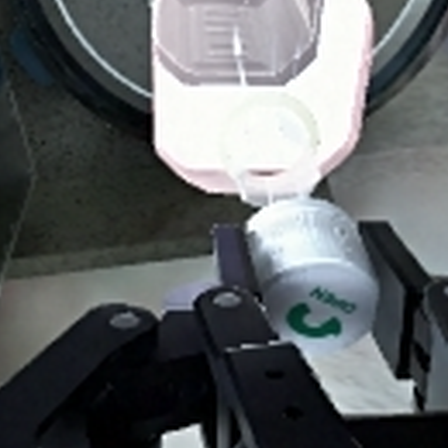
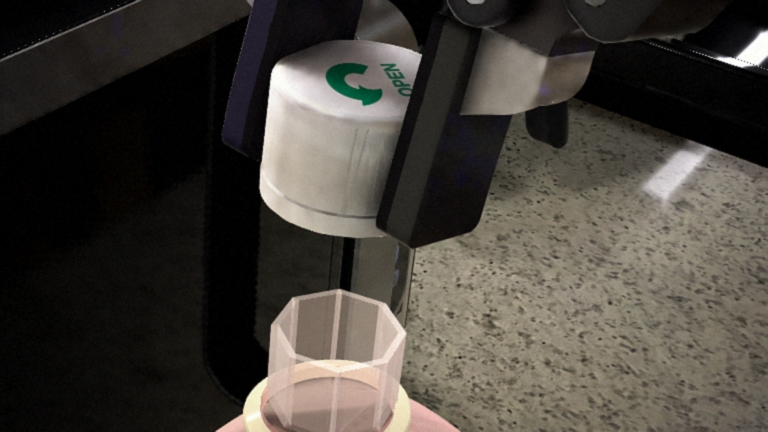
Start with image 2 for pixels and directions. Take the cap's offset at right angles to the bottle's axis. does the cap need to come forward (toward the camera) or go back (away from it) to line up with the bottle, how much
back, 2.1 mm
